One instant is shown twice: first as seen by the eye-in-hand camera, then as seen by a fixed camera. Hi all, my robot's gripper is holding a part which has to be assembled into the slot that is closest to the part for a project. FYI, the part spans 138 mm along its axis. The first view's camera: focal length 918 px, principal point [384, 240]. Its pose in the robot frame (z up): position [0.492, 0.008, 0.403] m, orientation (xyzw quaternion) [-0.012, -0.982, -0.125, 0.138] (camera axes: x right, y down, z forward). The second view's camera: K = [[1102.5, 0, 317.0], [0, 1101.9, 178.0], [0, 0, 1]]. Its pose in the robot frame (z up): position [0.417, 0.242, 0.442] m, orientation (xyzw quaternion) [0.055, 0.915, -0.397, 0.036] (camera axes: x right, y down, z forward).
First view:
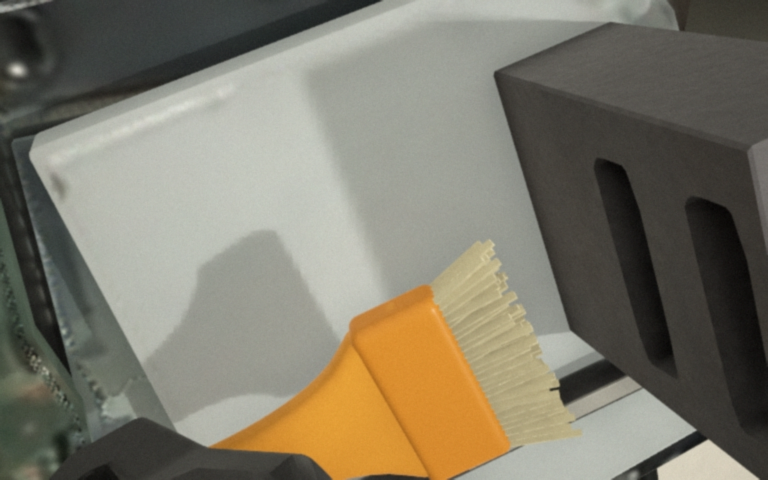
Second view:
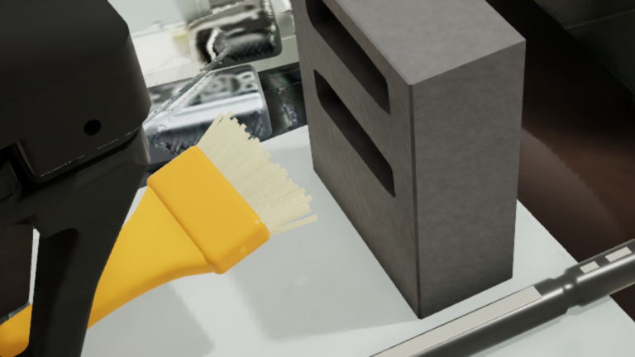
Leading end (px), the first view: [538, 336]
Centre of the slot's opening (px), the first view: [637, 272]
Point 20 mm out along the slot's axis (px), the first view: [530, 323]
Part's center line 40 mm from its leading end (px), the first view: [312, 440]
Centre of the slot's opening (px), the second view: [352, 131]
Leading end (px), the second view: [274, 158]
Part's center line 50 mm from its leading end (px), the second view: [89, 293]
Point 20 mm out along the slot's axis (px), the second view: [274, 162]
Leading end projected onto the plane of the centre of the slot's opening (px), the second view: [354, 126]
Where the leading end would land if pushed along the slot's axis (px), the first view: [648, 283]

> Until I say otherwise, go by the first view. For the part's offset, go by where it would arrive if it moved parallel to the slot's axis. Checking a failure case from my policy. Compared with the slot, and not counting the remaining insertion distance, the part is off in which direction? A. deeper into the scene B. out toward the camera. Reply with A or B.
B

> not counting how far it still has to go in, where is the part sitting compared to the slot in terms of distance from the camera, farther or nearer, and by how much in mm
nearer, 2 mm

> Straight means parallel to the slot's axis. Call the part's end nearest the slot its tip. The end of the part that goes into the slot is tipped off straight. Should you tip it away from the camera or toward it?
away
